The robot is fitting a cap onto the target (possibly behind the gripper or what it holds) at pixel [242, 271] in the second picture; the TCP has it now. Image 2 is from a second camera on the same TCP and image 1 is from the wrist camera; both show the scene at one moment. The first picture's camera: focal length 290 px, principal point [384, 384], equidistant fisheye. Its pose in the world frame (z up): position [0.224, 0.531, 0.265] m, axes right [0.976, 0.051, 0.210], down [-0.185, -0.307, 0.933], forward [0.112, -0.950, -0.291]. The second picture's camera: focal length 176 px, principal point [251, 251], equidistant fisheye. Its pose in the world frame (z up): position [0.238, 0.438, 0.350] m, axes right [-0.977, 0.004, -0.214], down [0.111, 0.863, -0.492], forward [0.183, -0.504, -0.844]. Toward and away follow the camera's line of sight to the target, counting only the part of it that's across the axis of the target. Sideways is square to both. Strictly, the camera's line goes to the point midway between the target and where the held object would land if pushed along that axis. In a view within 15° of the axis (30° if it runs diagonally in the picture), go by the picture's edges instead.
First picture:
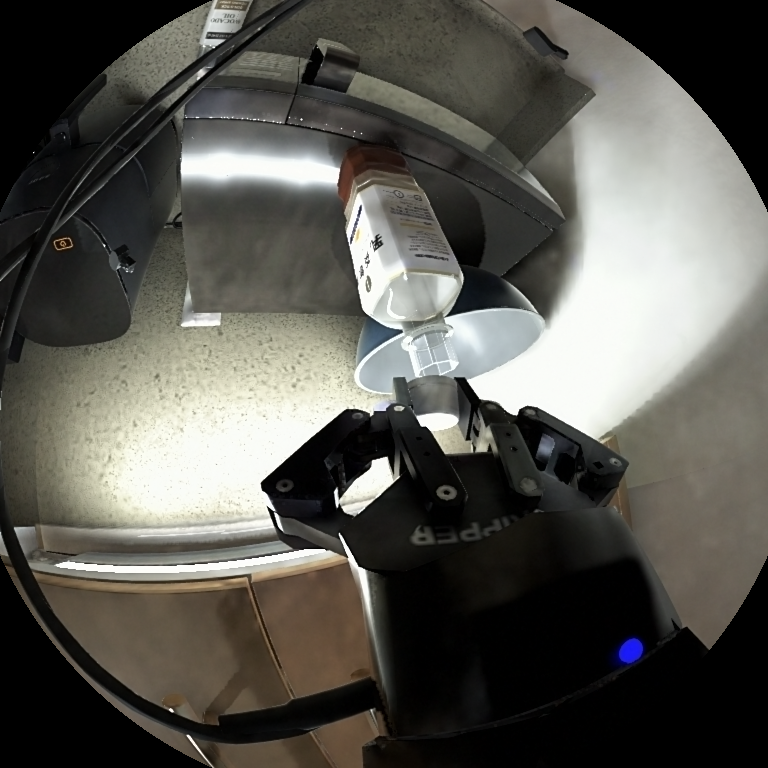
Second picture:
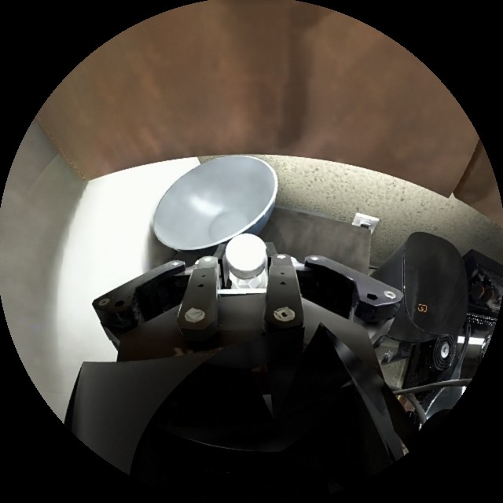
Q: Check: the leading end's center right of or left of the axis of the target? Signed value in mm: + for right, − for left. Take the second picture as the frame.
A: 7

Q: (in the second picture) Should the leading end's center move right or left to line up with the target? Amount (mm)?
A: left, 7 mm

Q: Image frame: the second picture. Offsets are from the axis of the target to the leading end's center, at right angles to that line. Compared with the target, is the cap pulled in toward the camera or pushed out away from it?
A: Pushed out

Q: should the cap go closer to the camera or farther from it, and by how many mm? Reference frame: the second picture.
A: closer to the camera, 2 mm

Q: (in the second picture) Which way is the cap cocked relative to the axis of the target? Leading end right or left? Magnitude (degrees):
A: left, 6.0°

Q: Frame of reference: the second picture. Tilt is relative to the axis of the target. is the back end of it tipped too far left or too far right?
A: right

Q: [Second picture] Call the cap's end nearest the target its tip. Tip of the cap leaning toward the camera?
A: No

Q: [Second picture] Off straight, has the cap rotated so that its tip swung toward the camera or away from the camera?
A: Away from the camera
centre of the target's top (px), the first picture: [437, 369]
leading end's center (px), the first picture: [430, 387]
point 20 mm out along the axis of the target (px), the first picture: [446, 402]
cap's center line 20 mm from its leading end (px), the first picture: [432, 419]
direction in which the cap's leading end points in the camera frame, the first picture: [-0.01, -0.89, 0.45]
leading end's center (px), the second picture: [246, 261]
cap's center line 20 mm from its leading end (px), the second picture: [245, 253]
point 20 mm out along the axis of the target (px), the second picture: [236, 261]
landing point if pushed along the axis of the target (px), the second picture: [249, 265]
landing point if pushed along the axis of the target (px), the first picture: [426, 374]
